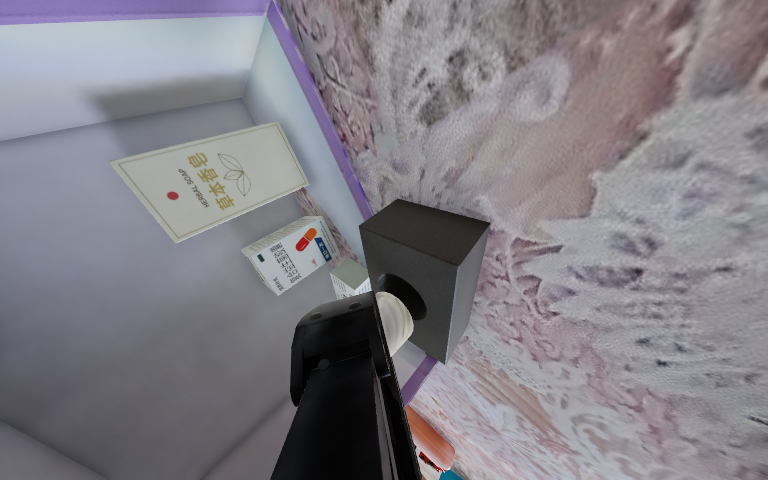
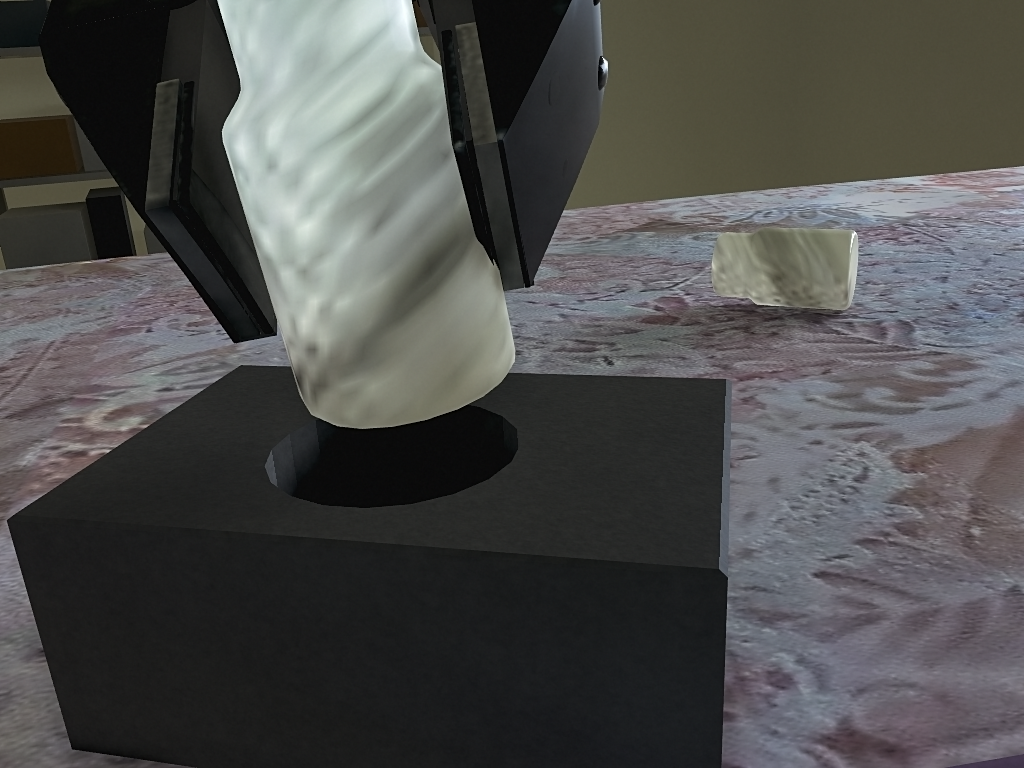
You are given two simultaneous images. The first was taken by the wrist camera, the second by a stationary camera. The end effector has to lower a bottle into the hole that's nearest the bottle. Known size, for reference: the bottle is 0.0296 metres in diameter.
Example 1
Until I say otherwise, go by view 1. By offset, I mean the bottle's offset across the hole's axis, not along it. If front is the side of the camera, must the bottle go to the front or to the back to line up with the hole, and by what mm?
To the front, 2.0 mm.
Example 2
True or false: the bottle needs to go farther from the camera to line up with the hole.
False
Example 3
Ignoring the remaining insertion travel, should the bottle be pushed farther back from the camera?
No.
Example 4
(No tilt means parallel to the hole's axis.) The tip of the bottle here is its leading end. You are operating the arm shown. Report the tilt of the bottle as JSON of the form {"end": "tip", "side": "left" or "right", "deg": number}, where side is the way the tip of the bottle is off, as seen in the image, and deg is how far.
{"end": "tip", "side": "right", "deg": 6}
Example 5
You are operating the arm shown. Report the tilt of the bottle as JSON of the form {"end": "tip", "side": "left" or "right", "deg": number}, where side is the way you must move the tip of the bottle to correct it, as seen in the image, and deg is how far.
{"end": "tip", "side": "left", "deg": 6}
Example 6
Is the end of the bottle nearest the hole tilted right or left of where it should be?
right
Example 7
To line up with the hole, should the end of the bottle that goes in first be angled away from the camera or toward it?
toward
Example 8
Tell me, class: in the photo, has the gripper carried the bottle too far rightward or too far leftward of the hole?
It has carried it too far rightward.
